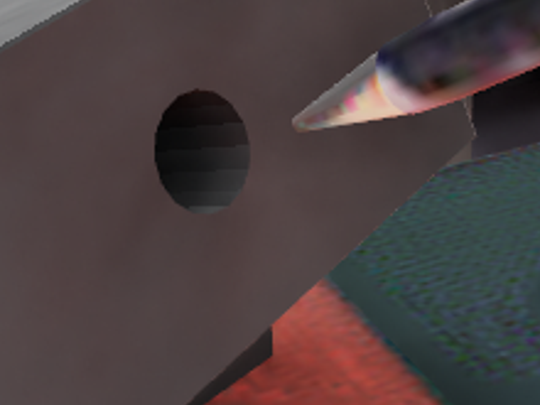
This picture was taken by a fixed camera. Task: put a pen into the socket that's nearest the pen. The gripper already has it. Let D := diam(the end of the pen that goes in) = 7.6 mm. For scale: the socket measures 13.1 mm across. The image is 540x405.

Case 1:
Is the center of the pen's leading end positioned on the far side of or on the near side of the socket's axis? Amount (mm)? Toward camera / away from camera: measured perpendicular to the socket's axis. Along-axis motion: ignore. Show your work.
Leading end at (297, 124), socket at (203, 152)
Gap along the axis ≈ 10.8 mm
Pushed straight in, it lands at (225, 130)
Its miss has a component of 23.2 px to the far side
Scale that way ≈ 7.25 px/mm
Offset = 23.2 / 7.25 = 3.2 mm
Answer: far side, 3.2 mm
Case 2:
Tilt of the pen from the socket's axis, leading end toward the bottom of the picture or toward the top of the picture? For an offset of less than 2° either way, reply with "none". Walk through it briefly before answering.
Leading end at (297, 124)
20 mm back along its center line: (450, 56)
If it were straight, that would be at (453, 111)
The difference has a component of 55.8 px toward the top of the picture
At about 10.96 px/mm, that's 55.8 / 10.96 = 5.1 mm
Its rear end leans asin(5.1 / 20) = 15° that way, so its leading end points toward the bottom of the picture
Answer: down
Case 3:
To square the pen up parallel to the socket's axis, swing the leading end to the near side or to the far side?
far side
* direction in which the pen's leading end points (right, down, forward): [-0.76, 0.29, 0.59]
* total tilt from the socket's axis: 15°
